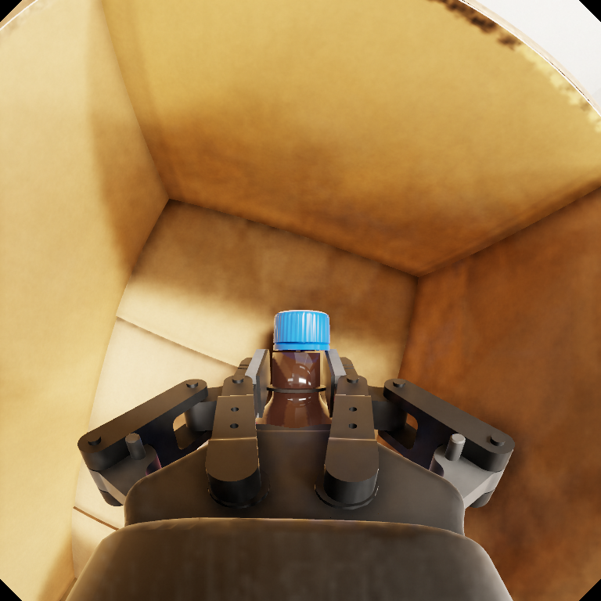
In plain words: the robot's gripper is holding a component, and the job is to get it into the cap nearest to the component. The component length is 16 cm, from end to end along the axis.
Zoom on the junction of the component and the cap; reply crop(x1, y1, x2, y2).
crop(230, 340, 350, 460)
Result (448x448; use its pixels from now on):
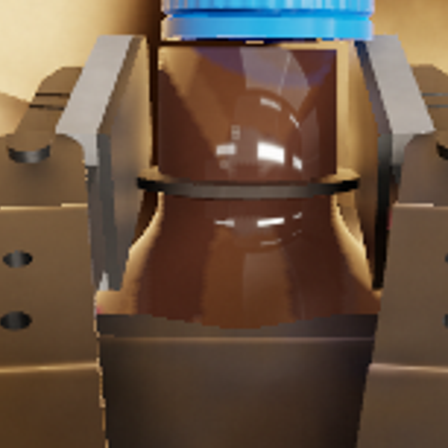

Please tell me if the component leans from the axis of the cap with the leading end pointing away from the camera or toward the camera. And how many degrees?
0°
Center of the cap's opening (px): (267, 40)
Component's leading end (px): (248, 49)
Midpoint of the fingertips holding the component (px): (248, 112)
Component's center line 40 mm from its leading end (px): (247, 322)
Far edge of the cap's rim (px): (266, 42)
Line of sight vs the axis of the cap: 89°
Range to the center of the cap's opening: 15.1 cm
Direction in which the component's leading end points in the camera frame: [0.00, -0.98, 0.20]
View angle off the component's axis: 89°
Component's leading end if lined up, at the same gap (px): (267, 49)
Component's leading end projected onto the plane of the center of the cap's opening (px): (248, 39)
